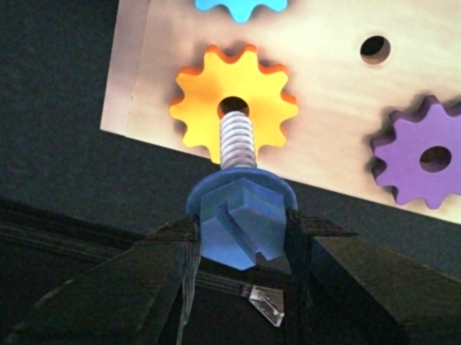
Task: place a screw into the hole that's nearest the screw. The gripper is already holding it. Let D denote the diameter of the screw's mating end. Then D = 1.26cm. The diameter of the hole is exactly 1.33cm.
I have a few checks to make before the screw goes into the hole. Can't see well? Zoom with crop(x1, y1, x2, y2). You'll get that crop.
crop(170, 50, 350, 230)
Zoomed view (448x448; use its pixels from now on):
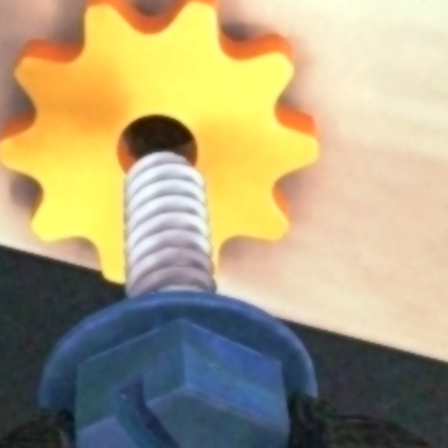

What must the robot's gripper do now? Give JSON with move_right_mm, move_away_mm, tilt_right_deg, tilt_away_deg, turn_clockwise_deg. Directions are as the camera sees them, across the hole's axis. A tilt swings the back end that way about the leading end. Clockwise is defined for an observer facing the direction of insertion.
{"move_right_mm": -0.9, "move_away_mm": 4.3, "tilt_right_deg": -5, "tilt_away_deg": -8, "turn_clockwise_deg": 0}

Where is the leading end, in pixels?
(160, 181)

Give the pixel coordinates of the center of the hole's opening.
(156, 152)

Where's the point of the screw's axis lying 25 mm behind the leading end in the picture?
(165, 285)

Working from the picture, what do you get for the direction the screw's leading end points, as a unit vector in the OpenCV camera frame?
[-0.03, -0.65, 0.76]

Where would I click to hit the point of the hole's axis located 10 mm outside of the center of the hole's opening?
(154, 179)

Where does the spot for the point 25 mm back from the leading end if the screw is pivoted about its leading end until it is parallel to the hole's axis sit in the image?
(152, 263)

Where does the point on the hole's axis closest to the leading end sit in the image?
(151, 205)

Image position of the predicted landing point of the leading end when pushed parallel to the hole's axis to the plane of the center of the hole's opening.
(164, 129)
